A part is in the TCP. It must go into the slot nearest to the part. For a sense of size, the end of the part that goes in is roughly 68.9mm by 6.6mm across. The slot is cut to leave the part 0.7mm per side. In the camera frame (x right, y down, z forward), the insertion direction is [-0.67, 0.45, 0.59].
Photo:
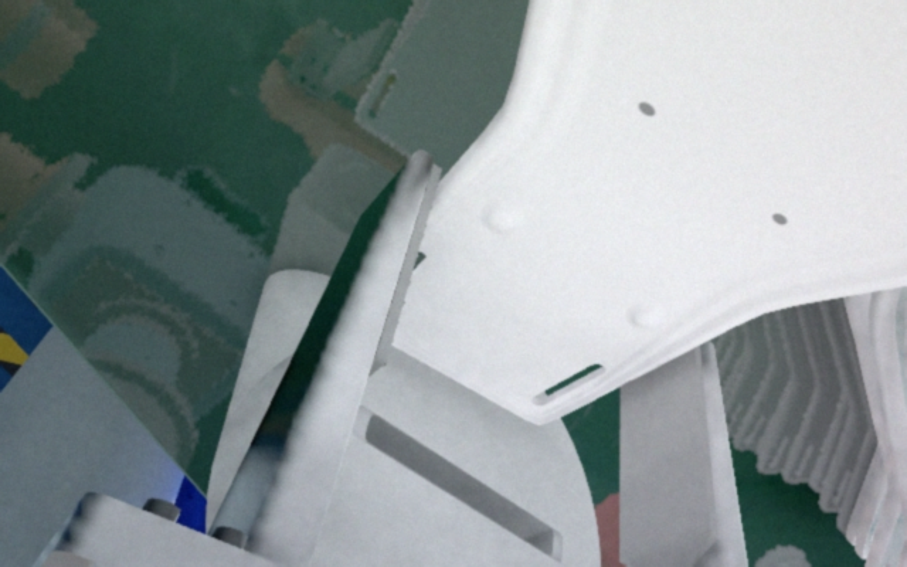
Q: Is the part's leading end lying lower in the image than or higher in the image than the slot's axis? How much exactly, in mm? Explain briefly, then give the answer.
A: Leading end at (444, 365), slot at (467, 488)
Gap along the axis ≈ 15.4 mm
Pushed straight in, it lands at (407, 386)
Its miss has a component of 118.2 px toward the top of the picture
Scale that way ≈ 3.72 px/mm
Offset = 118.2 / 3.72 = 31.8 mm
=> Higher, 31.8 mm

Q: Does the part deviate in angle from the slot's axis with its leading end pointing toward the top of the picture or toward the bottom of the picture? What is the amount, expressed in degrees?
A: Down, 4 degrees

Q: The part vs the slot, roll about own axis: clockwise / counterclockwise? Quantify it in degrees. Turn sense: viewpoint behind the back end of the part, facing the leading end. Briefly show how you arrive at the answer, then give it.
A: Across its leading end, its midline runs from (339, 305) to (537, 417)
Matched to the slot, that would run from (340, 303) to (537, 420)
So it's rolled about 2° counterclockwise
=> Counterclockwise, 2 degrees

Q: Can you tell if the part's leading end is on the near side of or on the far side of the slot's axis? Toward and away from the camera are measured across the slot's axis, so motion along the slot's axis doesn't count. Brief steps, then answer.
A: Leading end at (444, 365), slot at (467, 488)
Gap along the axis ≈ 15.4 mm
Pushed straight in, it lands at (407, 386)
Its miss has a component of 11.9 px to the near side
Scale that way ≈ 2.53 px/mm
Offset = 11.9 / 2.53 = 4.7 mm
=> Near side

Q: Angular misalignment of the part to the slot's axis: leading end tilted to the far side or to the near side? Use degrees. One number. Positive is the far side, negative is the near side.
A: 5

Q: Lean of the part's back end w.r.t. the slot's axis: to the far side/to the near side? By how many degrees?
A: Near side, 5 degrees

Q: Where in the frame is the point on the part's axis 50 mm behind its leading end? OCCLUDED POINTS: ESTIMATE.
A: (577, 266)

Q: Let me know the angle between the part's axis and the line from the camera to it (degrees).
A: 45 degrees

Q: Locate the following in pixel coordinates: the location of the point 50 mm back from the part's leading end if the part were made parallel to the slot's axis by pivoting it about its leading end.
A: (596, 278)
